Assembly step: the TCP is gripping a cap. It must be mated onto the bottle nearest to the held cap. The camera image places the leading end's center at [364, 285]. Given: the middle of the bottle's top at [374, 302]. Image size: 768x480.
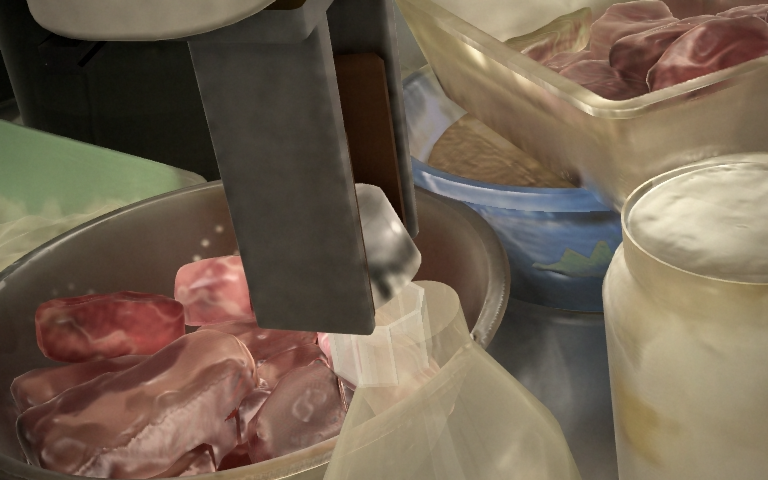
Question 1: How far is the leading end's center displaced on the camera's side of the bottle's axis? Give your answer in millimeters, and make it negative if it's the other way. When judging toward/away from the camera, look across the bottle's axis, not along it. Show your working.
Leading end at [364, 285], bottle at [374, 302]
Gap along the axis ≈ 6.6 mm
Pushed straight on, it lands at [368, 309]
Its miss has a component of 6.0 px toward the camera
Scale that way ≈ 2.31 px/mm
Offset = 6.0 / 2.31 = 2.6 mm
Answer: 2.6
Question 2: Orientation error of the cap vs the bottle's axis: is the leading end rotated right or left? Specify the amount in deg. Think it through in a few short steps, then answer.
Leading end at [364, 285]
10 mm back along its center line: [343, 251]
If it were straight, that would be at [358, 249]
The difference has a component of 15.5 px left
At about 4.37 px/mm, that's 15.5 / 4.37 = 3.5 mm
Its upper end leans asin(3.5 / 10) = 20° that way, so its leading end points right
Answer: 20 deg right
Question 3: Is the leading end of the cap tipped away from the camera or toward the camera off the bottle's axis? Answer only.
toward
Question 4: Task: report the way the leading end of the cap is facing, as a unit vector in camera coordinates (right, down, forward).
[0.48, 0.79, 0.38]
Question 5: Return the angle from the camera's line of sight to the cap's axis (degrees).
67
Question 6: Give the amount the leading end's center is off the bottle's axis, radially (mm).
3.0
